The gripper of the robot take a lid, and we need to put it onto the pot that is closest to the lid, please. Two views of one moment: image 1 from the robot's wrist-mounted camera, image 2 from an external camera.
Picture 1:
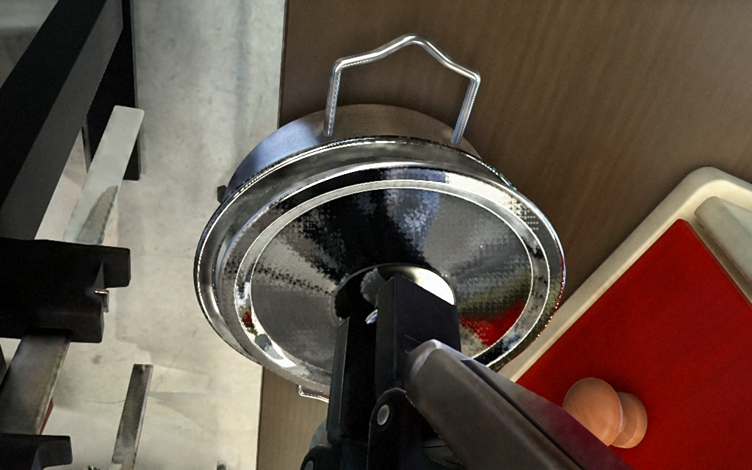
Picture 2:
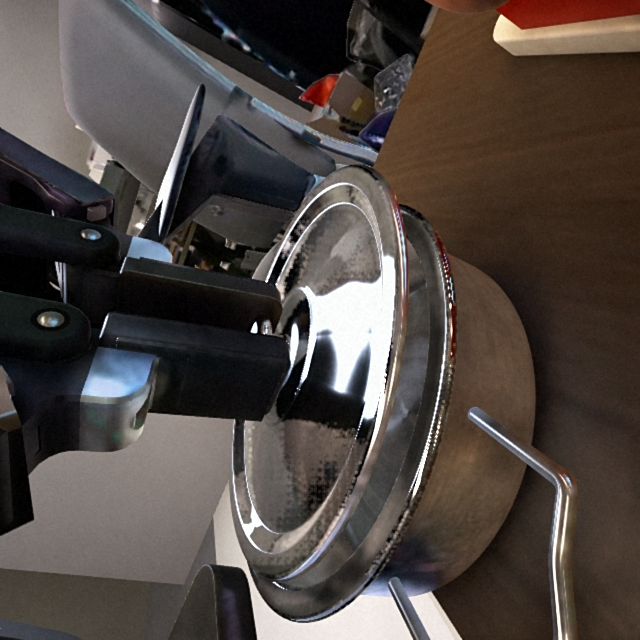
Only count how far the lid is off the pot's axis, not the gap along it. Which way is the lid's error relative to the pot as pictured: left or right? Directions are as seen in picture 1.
Right
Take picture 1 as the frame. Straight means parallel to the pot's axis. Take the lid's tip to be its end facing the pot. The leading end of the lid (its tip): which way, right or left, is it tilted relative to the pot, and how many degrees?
Right, 5°
